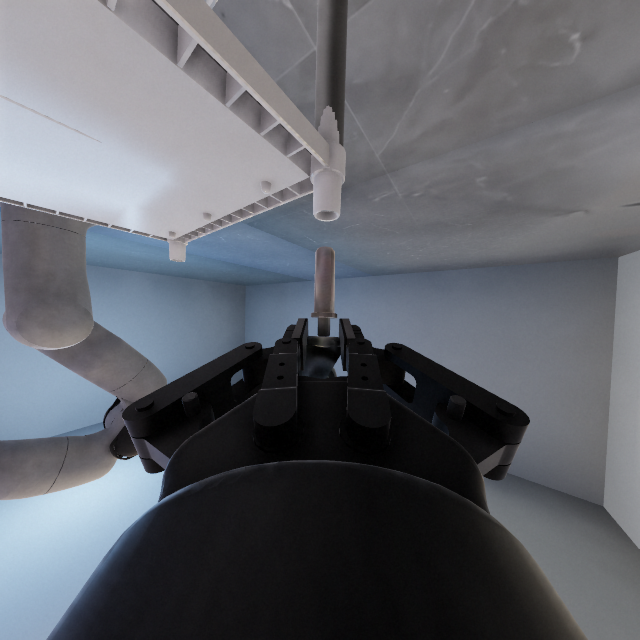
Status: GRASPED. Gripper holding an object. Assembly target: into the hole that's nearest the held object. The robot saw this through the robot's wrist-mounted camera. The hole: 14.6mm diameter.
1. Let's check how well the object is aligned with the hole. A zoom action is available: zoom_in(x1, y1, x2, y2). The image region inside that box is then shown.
zoom_in(250, 170, 420, 340)
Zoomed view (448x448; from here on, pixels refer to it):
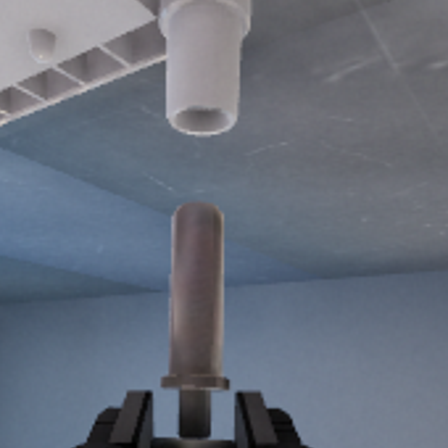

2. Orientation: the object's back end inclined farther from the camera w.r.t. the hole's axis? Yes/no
no

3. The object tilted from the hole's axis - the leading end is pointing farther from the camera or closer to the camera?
farther
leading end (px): [198, 209]
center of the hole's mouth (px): [201, 120]
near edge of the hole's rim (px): [202, 108]
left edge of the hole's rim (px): [174, 120]
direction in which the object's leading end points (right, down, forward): [0.04, -1.00, 0.05]
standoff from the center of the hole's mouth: 25.7 mm
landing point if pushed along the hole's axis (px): [201, 116]
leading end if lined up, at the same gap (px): [199, 212]
